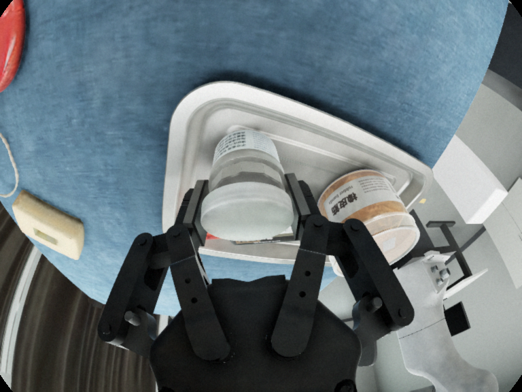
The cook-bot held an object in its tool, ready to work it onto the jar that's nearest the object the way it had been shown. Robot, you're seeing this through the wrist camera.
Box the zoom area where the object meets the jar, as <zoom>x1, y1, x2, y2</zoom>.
<zoom>160, 110, 300, 250</zoom>
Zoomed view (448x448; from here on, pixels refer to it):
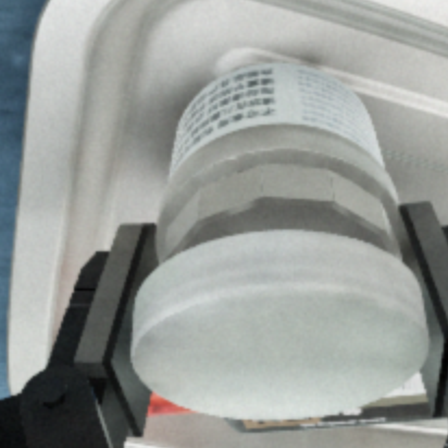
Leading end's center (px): [278, 314]
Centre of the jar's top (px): [282, 292]
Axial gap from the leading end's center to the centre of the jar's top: 5.4 mm
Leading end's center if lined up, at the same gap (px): [284, 314]
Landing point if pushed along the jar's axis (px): [277, 292]
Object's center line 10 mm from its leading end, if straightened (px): [280, 357]
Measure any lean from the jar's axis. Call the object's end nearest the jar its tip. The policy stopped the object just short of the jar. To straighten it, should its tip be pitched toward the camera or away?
Its tip should be pitched away from the camera.
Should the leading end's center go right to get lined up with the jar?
Yes
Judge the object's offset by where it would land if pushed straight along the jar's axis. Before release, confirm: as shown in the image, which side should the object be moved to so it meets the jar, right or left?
Right
